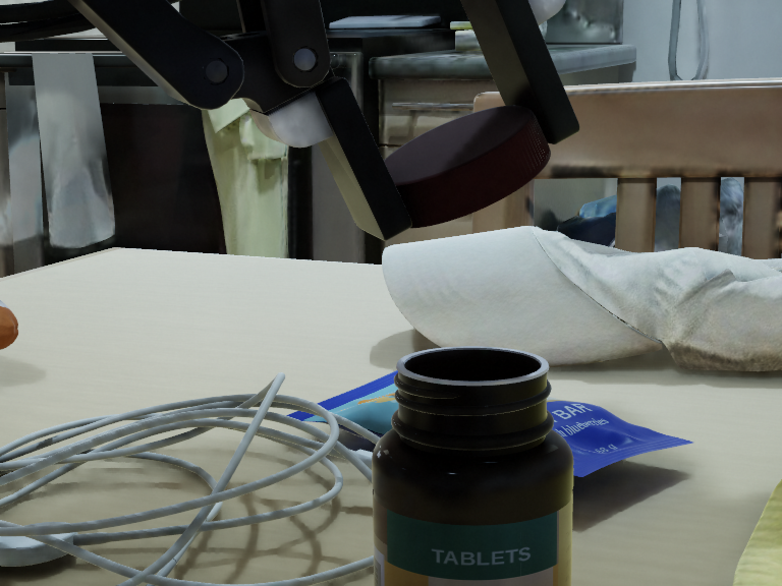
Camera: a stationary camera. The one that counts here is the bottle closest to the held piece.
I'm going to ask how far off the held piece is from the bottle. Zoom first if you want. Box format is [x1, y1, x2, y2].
[290, 50, 670, 430]
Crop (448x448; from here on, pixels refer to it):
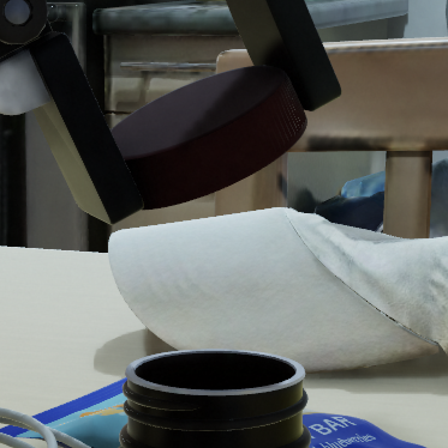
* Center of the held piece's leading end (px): [210, 158]
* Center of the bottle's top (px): [215, 369]
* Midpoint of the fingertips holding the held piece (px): [211, 159]
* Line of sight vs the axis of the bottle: 76°
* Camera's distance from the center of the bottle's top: 33.2 cm
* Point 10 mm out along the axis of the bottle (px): [215, 319]
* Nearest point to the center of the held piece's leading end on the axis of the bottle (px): [215, 166]
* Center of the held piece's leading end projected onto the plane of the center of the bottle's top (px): [210, 354]

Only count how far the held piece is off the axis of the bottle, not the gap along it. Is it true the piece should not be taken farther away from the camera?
Yes

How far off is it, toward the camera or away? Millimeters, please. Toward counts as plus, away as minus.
-12 mm

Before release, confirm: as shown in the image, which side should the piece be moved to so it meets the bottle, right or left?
Right

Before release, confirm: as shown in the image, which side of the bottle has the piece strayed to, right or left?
Left

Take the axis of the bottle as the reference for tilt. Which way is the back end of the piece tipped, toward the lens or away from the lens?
Toward the lens

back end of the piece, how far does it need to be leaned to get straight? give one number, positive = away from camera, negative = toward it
+12°
